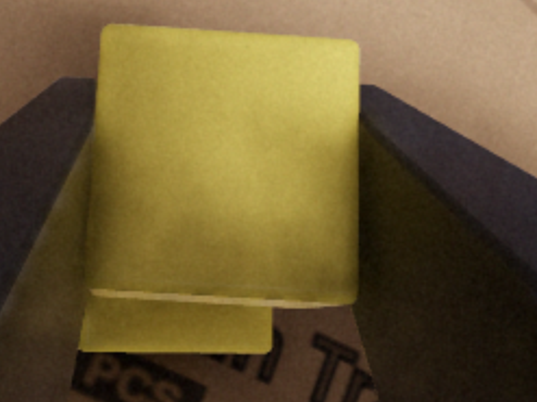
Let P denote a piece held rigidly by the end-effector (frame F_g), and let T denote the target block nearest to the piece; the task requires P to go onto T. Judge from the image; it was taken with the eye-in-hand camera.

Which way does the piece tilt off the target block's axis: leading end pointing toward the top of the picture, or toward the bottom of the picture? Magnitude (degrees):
Down, 5°

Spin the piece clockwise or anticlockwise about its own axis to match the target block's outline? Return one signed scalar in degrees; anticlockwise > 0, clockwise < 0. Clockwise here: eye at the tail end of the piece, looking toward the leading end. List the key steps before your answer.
Across its leading end, its midline runs from (96, 185) to (310, 198)
Matched to the target block, that would run from (96, 189) to (310, 194)
So it's rolled about 2° clockwise
So: 2

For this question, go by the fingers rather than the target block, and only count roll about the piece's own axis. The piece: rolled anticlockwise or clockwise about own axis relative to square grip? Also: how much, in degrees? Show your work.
Across its leading end, its midline runs from (96, 185) to (310, 198)
Square in the fingers, that would run from (96, 189) to (310, 194)
So it's rolled about 2° clockwise
So: Clockwise, 2°

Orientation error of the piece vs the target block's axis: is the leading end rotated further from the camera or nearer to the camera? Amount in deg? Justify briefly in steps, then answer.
Leading end at (203, 192)
20 mm back along its center line: (221, 166)
If it were straight, that would be at (263, 177)
The difference has a component of 37.8 px nearer to the camera
At about 9.51 px/mm, that's 37.8 / 9.51 = 4.0 mm
Its tail end leans asin(4.0 / 20) = 12° that way, so its leading end points further from the camera
So: Further, 12°

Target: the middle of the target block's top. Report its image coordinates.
(181, 249)

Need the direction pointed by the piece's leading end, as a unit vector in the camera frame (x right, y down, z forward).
[-0.04, 0.26, 0.97]

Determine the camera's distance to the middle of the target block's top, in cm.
13.2 cm

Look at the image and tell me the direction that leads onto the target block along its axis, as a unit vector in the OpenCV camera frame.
[-0.25, 0.20, 0.95]

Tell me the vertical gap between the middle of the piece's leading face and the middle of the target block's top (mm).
11.7 mm

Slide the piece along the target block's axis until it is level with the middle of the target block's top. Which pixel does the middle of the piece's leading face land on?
(177, 198)

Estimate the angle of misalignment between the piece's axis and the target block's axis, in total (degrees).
12°
